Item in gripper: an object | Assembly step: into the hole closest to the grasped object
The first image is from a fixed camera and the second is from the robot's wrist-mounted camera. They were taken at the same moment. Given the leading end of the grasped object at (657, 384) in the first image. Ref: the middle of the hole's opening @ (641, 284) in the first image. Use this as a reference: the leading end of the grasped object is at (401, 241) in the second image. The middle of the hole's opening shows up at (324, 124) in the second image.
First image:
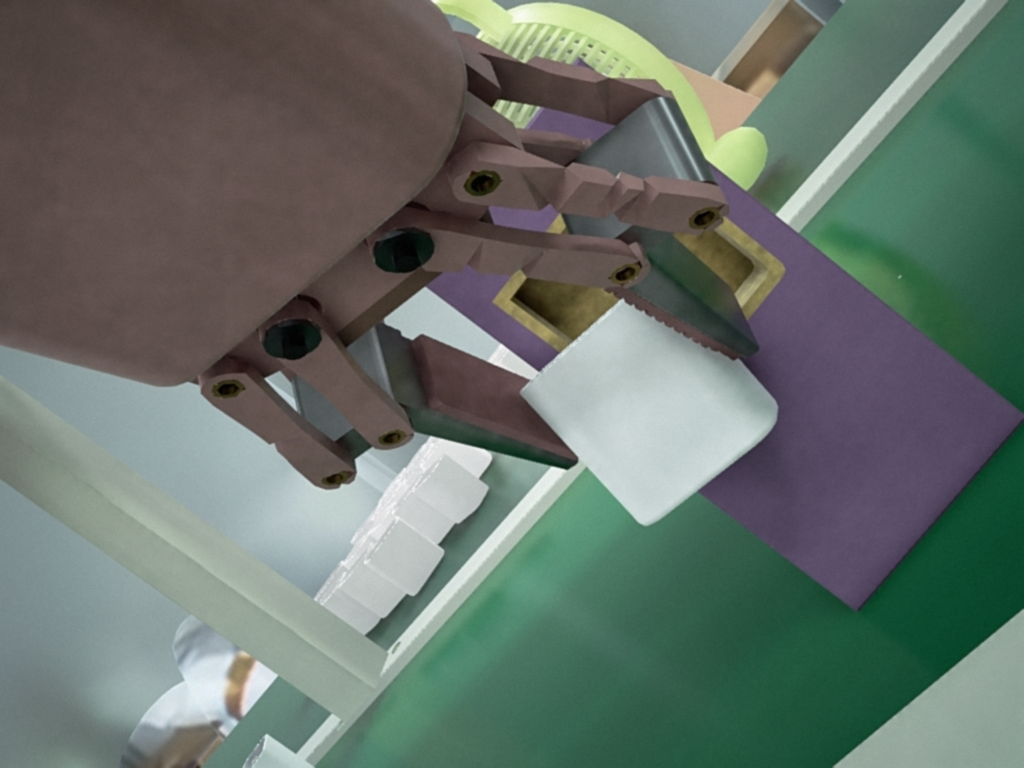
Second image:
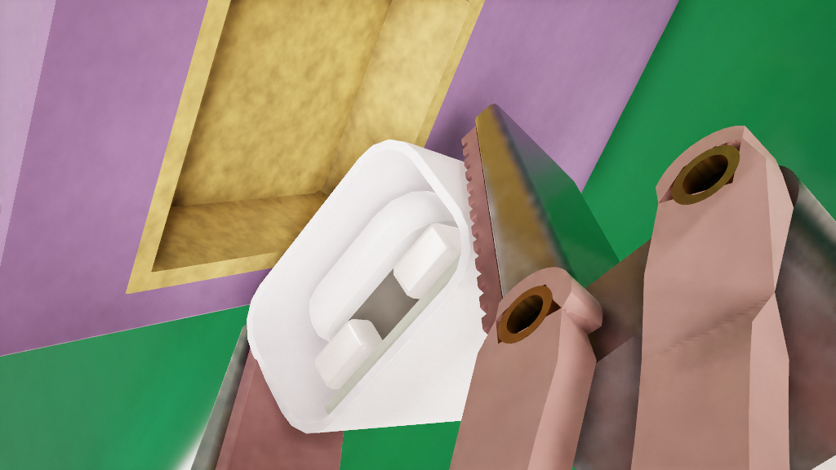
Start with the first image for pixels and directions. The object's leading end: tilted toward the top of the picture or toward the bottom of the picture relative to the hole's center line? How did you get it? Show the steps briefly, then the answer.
Leading end at (657, 384)
20 mm back along its center line: (646, 404)
If it were straight, that would be at (669, 400)
The difference has a component of 5.1 px toward the bottom of the picture
At about 4.08 px/mm, that's 5.1 / 4.08 = 1.2 mm
Its back end leans asin(1.2 / 20) = 3° that way, so its leading end points toward the top of the picture
Answer: Up

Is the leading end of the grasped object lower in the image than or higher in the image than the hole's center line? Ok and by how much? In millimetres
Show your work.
Leading end at (657, 384), hole at (641, 284)
Gap along the axis ≈ 10.2 mm
Pushed straight in, it lands at (652, 377)
Its miss has a component of 92.7 px toward the bottom of the picture
Scale that way ≈ 3.75 px/mm
Offset = 92.7 / 3.75 = 24.7 mm
Answer: 24.7 mm lower

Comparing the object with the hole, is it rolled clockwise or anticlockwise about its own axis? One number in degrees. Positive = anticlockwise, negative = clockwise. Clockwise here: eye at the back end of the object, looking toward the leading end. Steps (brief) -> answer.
Across its leading end, its midline runs from (598, 319) to (716, 449)
Matched to the hole, that would run from (589, 328) to (726, 440)
So it's rolled about 9° clockwise
Answer: -9

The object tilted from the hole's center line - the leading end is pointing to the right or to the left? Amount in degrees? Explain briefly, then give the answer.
Leading end at (657, 384)
20 mm back along its center line: (646, 404)
If it were straight, that would be at (669, 400)
The difference has a component of 22.1 px to the left
At about 4.16 px/mm, that's 22.1 / 4.16 = 5.3 mm
Its back end leans asin(5.3 / 20) = 15° that way, so its leading end points to the right
Answer: 15° right

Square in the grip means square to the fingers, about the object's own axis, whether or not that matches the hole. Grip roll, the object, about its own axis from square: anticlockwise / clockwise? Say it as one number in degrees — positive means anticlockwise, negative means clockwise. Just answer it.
6
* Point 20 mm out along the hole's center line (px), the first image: (651, 292)
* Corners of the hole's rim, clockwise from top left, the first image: (623, 150), (772, 269), (657, 412), (509, 299)
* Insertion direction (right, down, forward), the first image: [-0.01, -0.19, 0.98]
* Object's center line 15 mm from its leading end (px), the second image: (444, 304)
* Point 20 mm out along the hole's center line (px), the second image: (413, 187)
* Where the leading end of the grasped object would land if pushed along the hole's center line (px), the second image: (362, 211)

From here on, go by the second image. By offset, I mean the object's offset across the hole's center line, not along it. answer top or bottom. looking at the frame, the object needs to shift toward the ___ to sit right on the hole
top
